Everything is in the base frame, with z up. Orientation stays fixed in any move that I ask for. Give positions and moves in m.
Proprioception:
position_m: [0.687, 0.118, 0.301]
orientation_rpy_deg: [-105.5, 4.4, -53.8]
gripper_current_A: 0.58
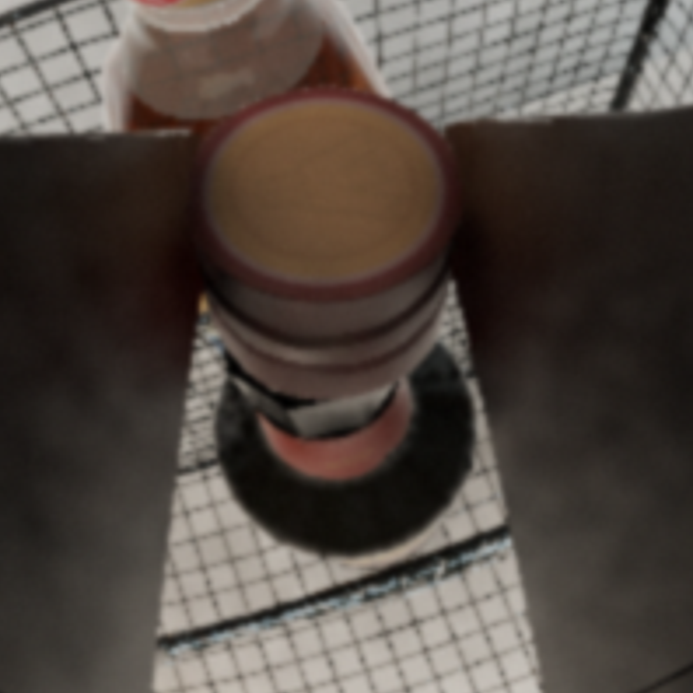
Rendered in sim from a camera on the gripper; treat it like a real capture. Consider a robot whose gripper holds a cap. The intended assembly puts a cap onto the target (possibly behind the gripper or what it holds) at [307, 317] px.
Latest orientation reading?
[-105.5, 4.4, -53.8]
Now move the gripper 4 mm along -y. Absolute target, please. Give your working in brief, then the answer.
Now at [0.687, 0.118, 0.301]
Move by [0.000, -0.004, 0.000]
x: 0.687 + 0.000 = 0.687
y: 0.118 - 0.004 = 0.114
z: 0.301 + 0.000 = 0.301
=> [0.687, 0.114, 0.301]
